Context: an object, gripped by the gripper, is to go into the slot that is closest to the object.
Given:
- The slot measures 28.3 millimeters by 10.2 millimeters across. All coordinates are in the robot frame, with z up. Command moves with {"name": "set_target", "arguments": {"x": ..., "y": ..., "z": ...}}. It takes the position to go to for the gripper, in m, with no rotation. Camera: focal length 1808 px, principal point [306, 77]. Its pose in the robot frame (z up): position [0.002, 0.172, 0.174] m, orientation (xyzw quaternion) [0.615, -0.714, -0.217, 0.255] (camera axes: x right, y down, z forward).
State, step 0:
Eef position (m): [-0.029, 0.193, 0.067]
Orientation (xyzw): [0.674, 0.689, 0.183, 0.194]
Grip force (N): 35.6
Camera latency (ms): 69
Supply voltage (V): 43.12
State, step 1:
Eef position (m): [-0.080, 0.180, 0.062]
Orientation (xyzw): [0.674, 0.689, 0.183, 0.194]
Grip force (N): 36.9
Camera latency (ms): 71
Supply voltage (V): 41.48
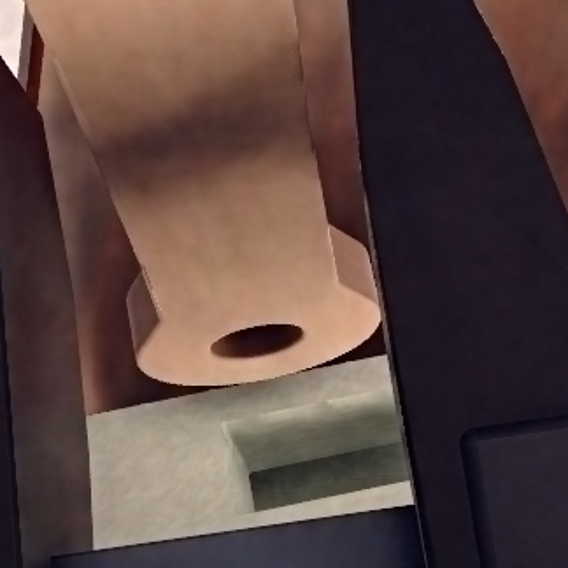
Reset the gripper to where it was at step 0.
{"name": "set_target", "arguments": {"x": -0.029, "y": 0.193, "z": 0.067}}

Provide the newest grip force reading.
36.9 N
